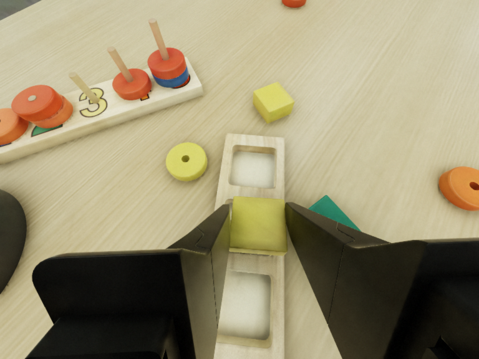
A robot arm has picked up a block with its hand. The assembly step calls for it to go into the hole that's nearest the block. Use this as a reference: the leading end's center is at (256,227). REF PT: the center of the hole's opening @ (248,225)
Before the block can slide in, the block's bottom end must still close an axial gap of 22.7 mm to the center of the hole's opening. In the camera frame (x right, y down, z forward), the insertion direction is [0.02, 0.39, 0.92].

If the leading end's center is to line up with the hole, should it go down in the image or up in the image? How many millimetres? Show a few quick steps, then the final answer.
Leading end at (256,227), hole at (248,225)
Gap along the axis ≈ 22.7 mm
Pushed straight in, it lands at (254,232)
Its miss has a component of 6.6 px down in the image
Scale that way ≈ 1.39 px/mm
Offset = 6.6 / 1.39 = 4.7 mm
Answer: Up, 4.7 mm
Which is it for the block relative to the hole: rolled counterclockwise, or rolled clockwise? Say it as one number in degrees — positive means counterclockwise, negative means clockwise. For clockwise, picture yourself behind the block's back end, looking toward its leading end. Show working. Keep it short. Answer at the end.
Across its leading end, its midline runs from (231,225) to (282,229)
Matched to the hole, that would run from (231,224) to (282,230)
So it's rolled about 2° counterclockwise
Answer: 2
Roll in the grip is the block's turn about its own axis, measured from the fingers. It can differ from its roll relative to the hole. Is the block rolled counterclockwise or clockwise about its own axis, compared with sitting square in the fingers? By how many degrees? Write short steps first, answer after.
Across its leading end, its midline runs from (231,225) to (282,229)
Square in the fingers, that would run from (231,228) to (282,226)
So it's rolled about 6° clockwise
Answer: Clockwise, 6°
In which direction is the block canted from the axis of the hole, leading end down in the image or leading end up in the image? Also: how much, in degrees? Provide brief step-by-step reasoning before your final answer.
Leading end at (256,227)
10 mm back along its center line: (258,221)
If it were straight, that would be at (258,224)
The difference has a component of 3.4 px up in the image
At about 1.76 px/mm, that's 3.4 / 1.76 = 1.9 mm
Its back end leans asin(1.9 / 10) = 11° that way, so its leading end points down in the image
Answer: Down, 11°
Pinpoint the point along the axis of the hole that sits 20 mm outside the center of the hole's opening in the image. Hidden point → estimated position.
(249,220)
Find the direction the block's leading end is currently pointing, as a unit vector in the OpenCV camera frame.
[-0.01, 0.56, 0.83]
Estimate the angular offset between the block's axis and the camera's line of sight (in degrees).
20°
